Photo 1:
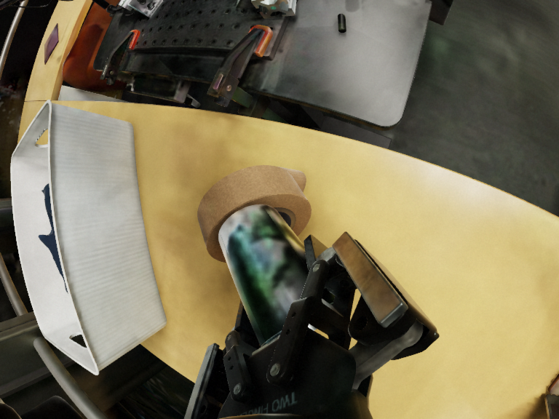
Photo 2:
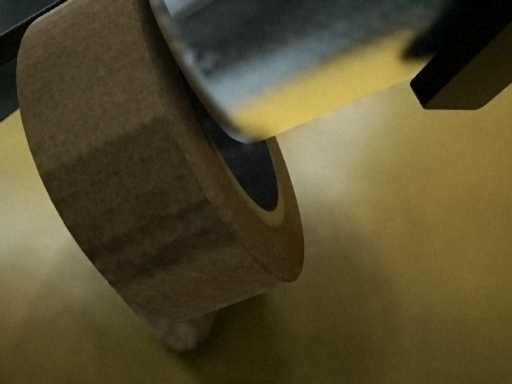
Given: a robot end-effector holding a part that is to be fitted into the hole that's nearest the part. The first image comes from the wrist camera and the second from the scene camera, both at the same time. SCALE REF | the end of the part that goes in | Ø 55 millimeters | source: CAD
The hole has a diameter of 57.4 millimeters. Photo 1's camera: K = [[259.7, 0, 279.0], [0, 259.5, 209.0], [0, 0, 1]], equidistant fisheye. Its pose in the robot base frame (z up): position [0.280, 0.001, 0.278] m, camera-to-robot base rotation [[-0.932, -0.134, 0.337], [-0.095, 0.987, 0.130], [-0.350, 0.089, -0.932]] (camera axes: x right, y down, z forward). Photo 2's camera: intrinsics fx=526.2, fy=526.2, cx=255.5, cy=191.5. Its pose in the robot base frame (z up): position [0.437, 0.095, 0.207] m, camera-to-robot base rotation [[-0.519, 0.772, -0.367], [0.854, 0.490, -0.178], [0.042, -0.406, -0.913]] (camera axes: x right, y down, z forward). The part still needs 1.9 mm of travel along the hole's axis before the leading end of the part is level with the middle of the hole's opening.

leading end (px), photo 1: (247, 225)
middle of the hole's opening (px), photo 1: (261, 233)
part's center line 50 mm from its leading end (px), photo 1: (276, 277)
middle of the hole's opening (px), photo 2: (235, 120)
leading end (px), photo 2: (195, 58)
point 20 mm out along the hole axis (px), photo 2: (297, 91)
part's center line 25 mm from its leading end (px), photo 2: (284, 9)
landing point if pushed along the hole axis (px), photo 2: (189, 62)
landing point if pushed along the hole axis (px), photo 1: (246, 223)
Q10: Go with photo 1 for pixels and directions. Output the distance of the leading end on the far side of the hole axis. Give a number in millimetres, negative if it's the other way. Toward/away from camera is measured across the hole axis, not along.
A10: -24.6
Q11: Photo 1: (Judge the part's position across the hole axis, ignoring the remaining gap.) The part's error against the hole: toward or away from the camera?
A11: Toward
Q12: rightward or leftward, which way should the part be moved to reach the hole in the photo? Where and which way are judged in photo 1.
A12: rightward
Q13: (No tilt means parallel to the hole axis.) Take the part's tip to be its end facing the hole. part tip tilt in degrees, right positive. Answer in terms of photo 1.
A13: -4
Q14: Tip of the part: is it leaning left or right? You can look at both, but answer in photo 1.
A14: Left.
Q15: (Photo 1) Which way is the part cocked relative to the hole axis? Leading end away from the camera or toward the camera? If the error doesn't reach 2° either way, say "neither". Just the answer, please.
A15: neither
